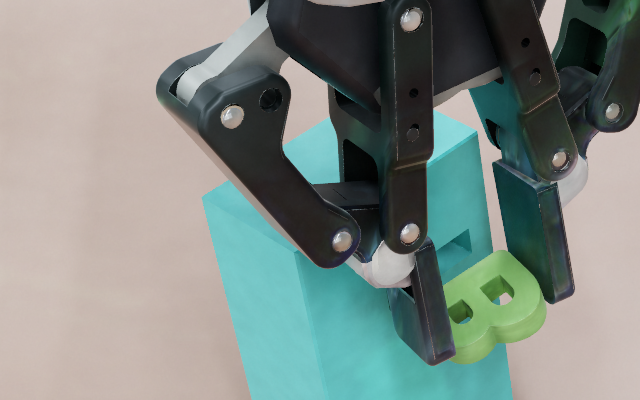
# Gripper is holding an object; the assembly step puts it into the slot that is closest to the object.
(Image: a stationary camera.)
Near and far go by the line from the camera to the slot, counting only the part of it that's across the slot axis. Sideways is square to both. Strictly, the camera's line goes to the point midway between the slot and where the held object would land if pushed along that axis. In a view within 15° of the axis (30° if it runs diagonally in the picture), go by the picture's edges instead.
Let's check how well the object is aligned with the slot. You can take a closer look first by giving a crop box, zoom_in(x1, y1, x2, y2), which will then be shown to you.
zoom_in(310, 130, 580, 400)
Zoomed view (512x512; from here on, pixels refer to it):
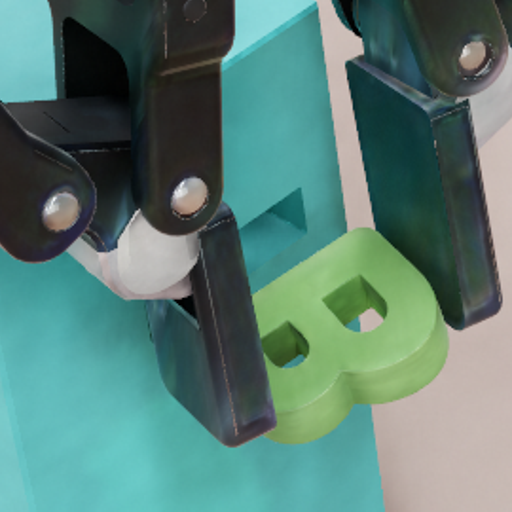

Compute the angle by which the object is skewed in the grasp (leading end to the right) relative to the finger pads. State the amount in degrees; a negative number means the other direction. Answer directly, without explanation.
2

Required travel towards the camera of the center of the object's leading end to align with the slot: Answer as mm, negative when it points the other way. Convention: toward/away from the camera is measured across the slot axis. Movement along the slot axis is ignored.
-2

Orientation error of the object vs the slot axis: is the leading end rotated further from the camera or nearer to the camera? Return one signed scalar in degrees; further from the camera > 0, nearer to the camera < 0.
5

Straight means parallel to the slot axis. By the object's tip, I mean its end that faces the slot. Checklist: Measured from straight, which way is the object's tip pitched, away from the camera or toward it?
The tip is pitched 5° away from the camera.

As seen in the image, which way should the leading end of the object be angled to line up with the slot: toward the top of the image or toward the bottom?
bottom

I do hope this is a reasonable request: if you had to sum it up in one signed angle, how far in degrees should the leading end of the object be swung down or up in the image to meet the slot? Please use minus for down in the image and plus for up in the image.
-15°

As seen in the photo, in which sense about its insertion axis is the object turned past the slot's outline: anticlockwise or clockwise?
anticlockwise

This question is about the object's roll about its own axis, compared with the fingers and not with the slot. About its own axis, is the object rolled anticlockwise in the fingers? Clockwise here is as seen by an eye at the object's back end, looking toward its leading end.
yes

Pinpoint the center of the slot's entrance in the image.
(227, 264)

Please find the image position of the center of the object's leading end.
(285, 294)

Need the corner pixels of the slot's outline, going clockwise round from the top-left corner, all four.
(143, 296), (301, 185), (307, 233), (151, 343)

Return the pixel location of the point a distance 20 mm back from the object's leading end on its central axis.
(358, 376)

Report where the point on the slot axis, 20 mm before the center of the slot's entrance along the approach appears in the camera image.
(323, 318)

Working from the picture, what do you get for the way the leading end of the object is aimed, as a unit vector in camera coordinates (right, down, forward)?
[-0.46, -0.55, 0.70]

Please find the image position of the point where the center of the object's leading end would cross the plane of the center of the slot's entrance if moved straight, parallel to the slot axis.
(221, 258)

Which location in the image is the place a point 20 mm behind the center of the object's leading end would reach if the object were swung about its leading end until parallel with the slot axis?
(385, 350)
